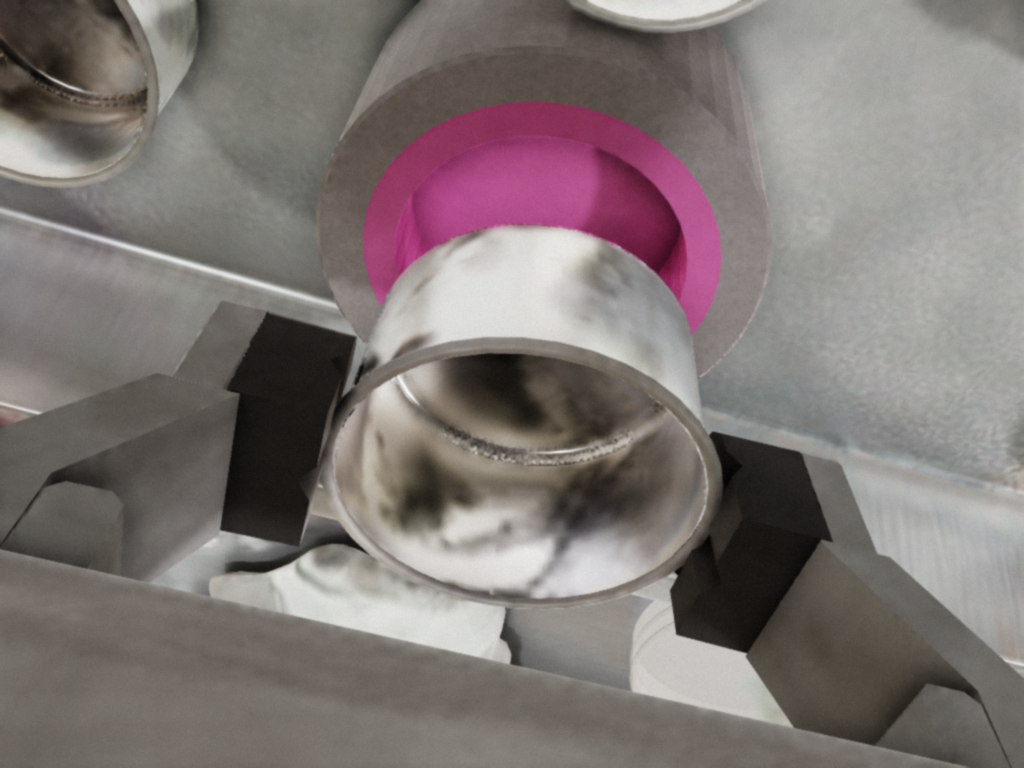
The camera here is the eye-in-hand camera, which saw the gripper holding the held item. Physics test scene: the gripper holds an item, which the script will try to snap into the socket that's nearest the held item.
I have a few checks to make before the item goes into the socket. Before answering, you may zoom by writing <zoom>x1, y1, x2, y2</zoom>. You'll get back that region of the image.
<zoom>180, 10, 780, 610</zoom>
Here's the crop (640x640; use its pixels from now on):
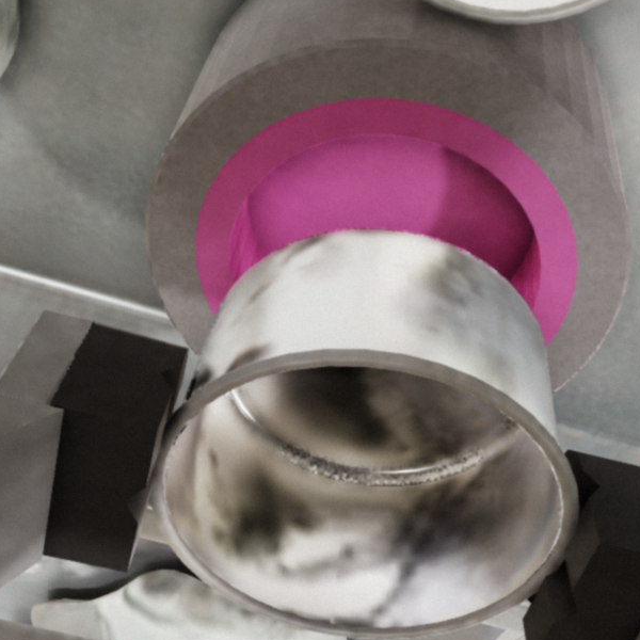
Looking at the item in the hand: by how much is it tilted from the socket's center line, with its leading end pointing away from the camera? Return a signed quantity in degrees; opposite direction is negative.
1
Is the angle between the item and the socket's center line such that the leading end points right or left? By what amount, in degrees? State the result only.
left, 1°
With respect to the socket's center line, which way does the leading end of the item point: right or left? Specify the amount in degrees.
left, 1°
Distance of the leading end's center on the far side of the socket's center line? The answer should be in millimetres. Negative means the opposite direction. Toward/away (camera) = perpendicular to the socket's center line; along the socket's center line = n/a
-3
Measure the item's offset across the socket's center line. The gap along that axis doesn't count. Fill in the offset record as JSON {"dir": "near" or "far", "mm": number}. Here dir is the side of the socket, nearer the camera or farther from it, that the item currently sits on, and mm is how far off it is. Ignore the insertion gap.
{"dir": "near", "mm": 3}
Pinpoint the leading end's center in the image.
(376, 361)
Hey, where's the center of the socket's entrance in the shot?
(382, 275)
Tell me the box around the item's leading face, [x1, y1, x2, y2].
[213, 221, 544, 473]
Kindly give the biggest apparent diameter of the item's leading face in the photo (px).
332 px
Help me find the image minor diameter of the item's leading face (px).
252 px
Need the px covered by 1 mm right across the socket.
7.4
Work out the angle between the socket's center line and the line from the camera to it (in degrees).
37°
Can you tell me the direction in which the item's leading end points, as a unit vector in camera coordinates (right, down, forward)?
[0.09, -0.68, 0.73]
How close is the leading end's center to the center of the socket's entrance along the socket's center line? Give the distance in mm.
21 mm
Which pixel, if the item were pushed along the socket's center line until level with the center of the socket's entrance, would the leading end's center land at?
(390, 256)
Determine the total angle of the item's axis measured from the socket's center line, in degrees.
1°
